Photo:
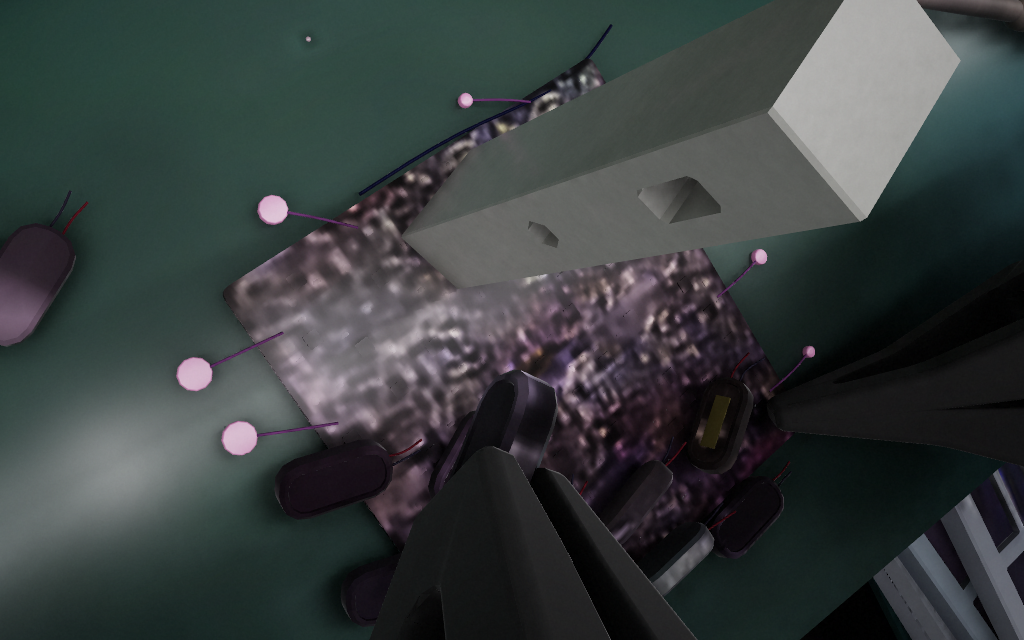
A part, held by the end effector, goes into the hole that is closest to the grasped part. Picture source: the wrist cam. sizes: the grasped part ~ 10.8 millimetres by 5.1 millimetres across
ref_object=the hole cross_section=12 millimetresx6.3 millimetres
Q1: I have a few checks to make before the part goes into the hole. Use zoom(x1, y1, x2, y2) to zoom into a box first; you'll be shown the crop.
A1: zoom(310, 90, 780, 560)
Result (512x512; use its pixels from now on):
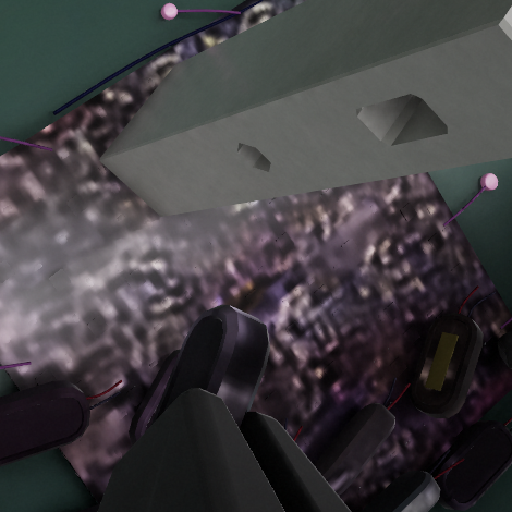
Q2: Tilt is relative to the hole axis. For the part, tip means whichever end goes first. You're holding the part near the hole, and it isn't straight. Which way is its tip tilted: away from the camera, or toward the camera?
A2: toward
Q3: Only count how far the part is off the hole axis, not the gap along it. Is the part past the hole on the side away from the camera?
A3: No
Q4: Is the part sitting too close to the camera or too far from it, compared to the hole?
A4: Too close
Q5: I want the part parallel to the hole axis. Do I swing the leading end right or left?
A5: Right
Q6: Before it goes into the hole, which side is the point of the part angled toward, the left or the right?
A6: It's angled toward the left.
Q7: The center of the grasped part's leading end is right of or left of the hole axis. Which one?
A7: Left
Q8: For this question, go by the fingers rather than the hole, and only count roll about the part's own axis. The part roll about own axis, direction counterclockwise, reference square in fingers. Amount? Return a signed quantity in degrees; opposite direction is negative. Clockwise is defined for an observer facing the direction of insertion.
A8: 1
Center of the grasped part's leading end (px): x=239, y=311
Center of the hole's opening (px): x=400, y=121
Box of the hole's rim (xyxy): [351, 92, 453, 146]
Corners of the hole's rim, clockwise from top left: x=351, y=110, x=416, y=92, x=453, y=132, x=386, y=146
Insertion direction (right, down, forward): [0.56, -0.77, 0.31]
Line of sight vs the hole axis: 60°
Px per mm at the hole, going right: 9.0
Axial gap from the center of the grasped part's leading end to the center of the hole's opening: 29.5 mm
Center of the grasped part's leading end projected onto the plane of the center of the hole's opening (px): x=388, y=99
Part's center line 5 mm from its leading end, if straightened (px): x=212, y=351
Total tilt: 16°
